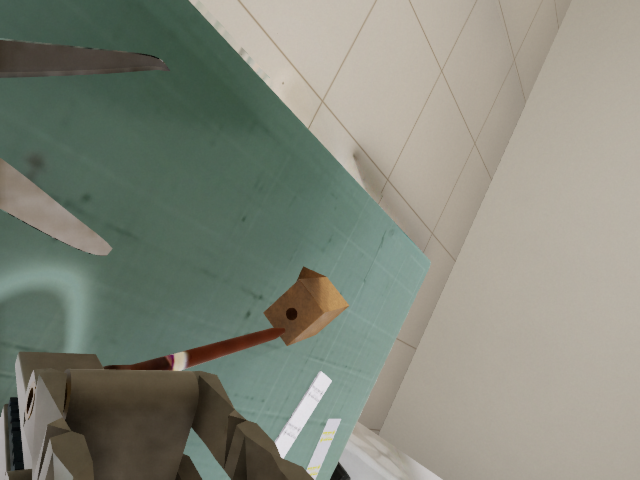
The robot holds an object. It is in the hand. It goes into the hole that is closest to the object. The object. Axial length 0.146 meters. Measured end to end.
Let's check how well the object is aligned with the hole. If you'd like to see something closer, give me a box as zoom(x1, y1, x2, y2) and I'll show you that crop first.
zoom(240, 280, 340, 380)
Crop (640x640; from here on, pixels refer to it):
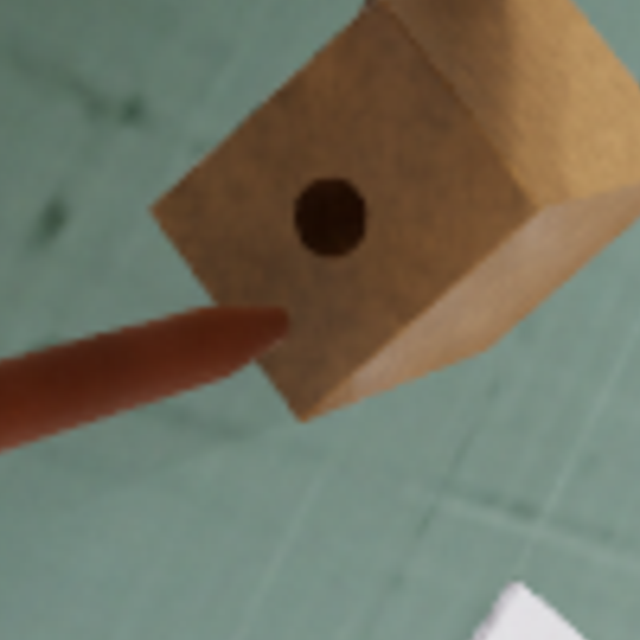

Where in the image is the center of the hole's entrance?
(330, 217)

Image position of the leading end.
(273, 324)

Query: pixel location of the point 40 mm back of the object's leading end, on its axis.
(48, 395)

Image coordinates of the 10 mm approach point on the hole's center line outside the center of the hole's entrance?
(283, 229)

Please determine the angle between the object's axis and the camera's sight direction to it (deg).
27.3 degrees

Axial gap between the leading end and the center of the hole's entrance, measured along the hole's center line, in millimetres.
10.8 mm

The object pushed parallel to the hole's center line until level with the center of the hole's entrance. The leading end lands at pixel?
(324, 308)

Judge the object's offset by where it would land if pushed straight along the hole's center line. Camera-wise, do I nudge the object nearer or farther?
nearer

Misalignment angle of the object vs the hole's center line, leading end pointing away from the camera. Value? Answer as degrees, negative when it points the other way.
0.6

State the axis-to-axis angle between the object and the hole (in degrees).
0.6 degrees

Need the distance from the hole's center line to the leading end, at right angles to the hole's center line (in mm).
8.6 mm
